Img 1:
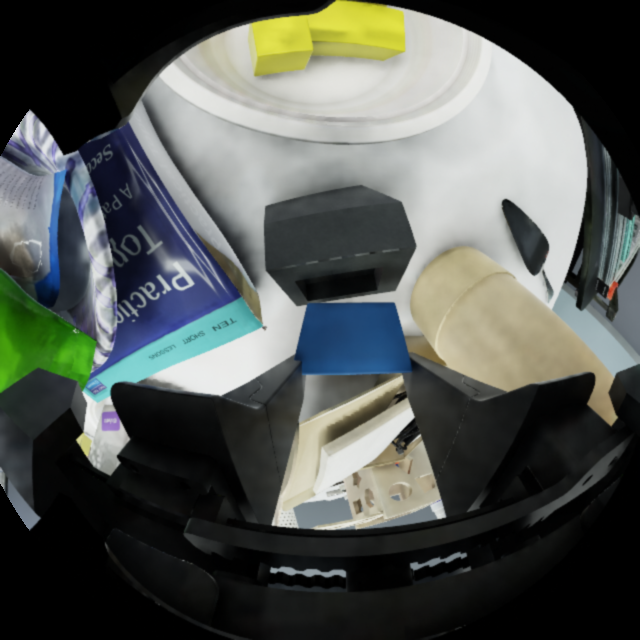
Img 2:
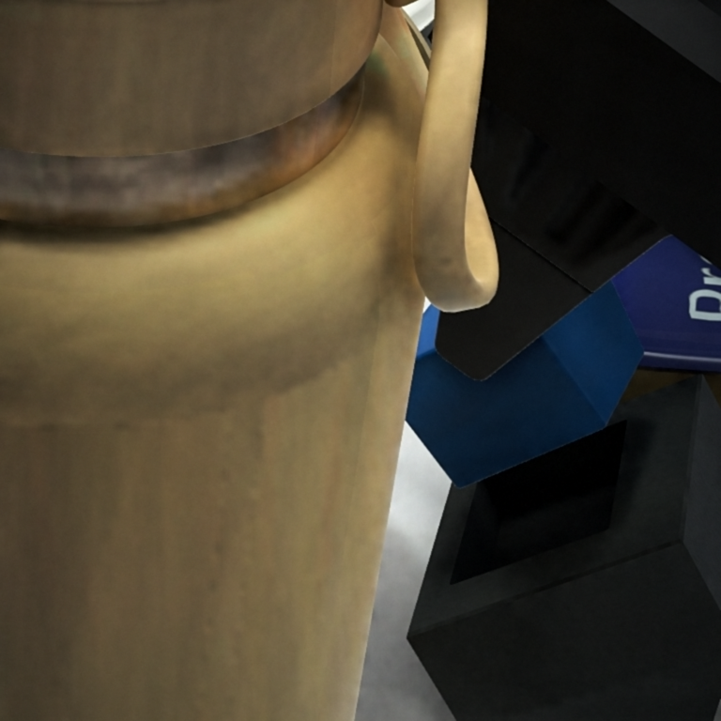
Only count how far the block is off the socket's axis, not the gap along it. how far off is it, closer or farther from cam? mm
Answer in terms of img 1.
closer, 11.2 mm
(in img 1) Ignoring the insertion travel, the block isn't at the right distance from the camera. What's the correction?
Move it farther from the camera.
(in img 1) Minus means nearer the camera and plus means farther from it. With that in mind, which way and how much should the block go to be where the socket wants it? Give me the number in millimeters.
+11.2 mm
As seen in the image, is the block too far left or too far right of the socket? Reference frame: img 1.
Too far right
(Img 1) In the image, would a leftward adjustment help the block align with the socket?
Yes
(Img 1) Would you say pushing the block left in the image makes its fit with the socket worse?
No
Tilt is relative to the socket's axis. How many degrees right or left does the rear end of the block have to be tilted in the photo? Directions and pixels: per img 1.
8° right.
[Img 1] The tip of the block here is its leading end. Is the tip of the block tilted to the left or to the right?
The tip is tilted to the right.
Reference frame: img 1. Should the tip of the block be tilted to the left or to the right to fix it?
The tip should be tilted to the left.
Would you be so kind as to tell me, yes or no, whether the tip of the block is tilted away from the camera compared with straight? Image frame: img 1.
No
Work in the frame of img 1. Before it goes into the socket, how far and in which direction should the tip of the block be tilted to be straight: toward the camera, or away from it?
4° away from the camera
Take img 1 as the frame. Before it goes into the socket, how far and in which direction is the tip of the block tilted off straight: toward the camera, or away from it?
4° toward the camera
